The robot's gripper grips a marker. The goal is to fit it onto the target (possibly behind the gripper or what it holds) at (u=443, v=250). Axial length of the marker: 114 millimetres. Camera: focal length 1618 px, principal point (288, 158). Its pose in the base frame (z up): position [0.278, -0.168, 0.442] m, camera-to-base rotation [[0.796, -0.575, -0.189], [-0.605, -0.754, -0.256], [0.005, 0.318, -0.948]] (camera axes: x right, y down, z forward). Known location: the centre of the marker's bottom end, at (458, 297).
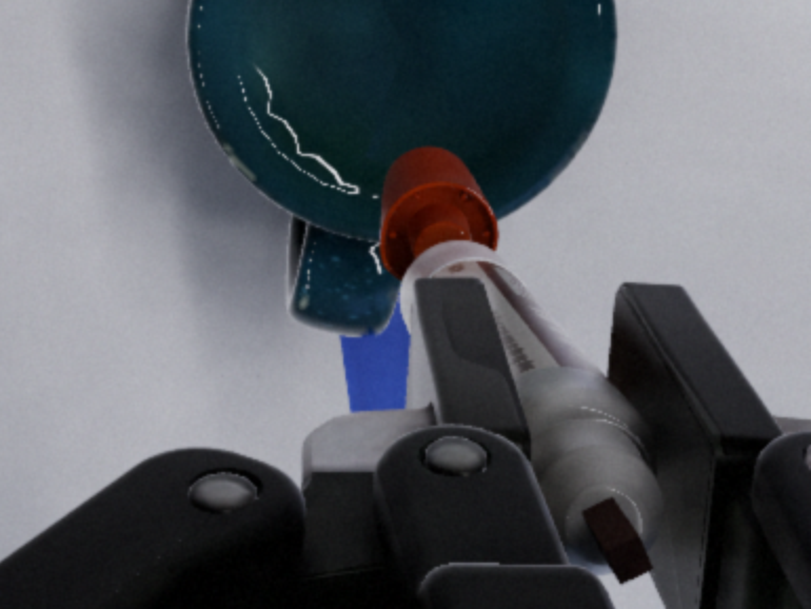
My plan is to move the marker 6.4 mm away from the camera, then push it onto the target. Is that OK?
No. That move goes the wrong way. Tilt the marker's back end 4 deg left and 12 deg away from the camera, pivoting on its leading end. Move the marker 6.4 mm towards the camera. Then guide it straight on.

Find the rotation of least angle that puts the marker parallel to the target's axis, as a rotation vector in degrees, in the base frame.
[9, -8, 0]

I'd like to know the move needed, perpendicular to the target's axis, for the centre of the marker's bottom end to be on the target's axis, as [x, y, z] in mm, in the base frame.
[2.1, 6.1, 0.0]

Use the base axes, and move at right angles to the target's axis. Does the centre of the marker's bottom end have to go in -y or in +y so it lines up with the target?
+y

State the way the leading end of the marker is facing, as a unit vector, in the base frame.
[-0.14, -0.16, -0.98]

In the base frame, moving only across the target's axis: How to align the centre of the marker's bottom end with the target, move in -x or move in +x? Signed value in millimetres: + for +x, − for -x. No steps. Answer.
2.1

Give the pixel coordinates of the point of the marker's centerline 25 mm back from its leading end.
(481, 332)

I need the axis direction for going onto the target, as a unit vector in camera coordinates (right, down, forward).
[0.00, -0.32, 0.95]

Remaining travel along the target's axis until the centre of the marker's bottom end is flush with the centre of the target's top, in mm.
3.9 mm

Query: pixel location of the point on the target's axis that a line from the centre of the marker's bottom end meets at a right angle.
(445, 260)

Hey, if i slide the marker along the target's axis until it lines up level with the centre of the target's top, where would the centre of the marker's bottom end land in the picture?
(455, 287)
